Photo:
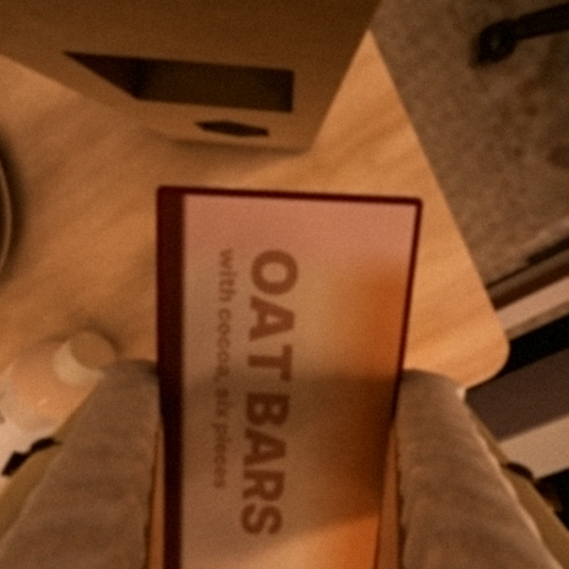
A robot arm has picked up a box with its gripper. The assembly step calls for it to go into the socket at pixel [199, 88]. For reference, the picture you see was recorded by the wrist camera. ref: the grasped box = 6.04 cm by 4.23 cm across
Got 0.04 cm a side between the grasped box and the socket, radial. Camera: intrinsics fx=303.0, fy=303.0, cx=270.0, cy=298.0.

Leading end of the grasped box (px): [286, 204]
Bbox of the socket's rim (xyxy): [58, 50, 294, 113]
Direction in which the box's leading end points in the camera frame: [0.05, -0.99, -0.15]
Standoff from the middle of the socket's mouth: 32.7 mm
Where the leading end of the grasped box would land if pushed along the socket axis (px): [300, 70]

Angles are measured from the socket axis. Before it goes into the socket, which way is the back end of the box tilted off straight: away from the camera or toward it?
The back end is tilted 10.6° toward the camera.

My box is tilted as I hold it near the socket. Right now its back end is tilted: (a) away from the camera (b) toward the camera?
b

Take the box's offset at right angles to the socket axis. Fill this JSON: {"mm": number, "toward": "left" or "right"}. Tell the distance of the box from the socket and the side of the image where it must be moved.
{"mm": 28.2, "toward": "left"}

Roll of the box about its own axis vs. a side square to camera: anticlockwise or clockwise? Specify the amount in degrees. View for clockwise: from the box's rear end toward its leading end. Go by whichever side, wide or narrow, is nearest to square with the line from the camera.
Clockwise, 0.8 degrees

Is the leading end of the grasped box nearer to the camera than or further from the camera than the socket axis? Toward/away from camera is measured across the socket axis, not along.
Nearer

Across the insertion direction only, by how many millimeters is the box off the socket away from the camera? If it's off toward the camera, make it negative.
-26.2 mm

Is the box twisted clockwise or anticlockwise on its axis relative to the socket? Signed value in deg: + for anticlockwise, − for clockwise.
-0.9
